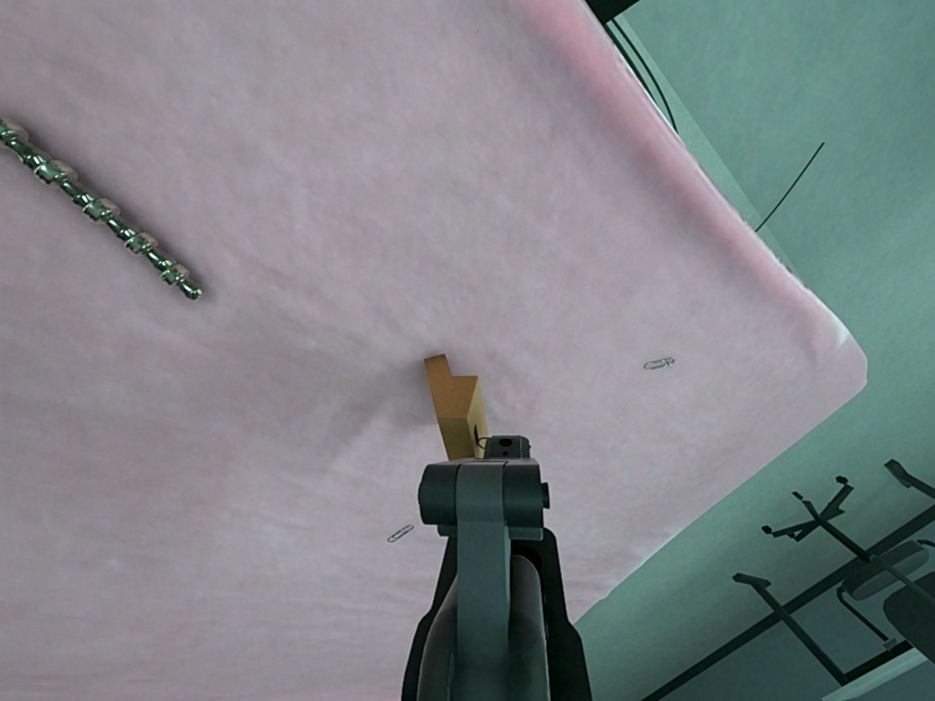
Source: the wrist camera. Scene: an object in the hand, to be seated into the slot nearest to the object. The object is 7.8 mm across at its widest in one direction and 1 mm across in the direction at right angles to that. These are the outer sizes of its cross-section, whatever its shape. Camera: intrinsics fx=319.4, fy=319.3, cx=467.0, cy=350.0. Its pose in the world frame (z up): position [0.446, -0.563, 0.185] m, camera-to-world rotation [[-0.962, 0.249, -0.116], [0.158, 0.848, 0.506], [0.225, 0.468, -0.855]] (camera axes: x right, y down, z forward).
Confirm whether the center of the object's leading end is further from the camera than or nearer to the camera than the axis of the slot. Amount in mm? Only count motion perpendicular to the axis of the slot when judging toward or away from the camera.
Unclear from this view: somewhere between 3 mm nearer and 8 mm further. A closer look or another angle would help.
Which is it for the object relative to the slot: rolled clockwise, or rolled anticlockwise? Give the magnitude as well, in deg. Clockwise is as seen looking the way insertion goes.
Unclear from this view: somewhere between 19 degrees clockwise and 13 degrees anticlockwise. I'd look again from closer, or from another side.
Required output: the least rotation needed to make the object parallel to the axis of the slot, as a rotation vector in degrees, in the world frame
[0, -1, 0]
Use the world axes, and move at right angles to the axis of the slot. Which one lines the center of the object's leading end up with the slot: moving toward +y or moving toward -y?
-y
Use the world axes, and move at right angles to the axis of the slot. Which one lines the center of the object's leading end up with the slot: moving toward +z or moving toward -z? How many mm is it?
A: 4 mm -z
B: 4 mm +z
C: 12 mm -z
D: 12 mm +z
A
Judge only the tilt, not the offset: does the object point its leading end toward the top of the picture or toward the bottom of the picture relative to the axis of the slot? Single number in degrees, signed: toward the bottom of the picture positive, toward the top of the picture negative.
-1
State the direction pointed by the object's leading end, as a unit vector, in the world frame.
[0.91, 0.00, -0.42]
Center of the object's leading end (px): (477, 443)
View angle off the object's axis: 77 degrees
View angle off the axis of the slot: 77 degrees
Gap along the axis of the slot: 1 mm
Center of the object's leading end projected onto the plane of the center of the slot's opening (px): (475, 442)
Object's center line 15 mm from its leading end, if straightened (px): (505, 444)
